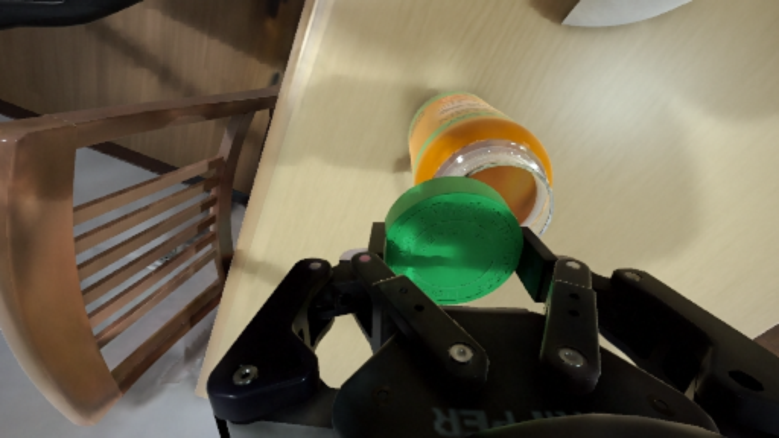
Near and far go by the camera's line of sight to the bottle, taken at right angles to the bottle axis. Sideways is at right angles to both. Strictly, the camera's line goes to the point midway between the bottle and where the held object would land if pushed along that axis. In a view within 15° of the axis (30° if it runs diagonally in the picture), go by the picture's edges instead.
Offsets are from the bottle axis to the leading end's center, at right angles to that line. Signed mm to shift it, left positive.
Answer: -28.9 mm
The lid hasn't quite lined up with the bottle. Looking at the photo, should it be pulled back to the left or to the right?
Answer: It should be pulled back to the right.
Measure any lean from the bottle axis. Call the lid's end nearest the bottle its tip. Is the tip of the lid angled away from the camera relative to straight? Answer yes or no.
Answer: no
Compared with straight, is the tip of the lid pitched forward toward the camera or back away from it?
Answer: The tip is pitched forward toward the camera.
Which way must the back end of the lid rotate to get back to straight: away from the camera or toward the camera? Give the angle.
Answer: Toward the camera, 3°
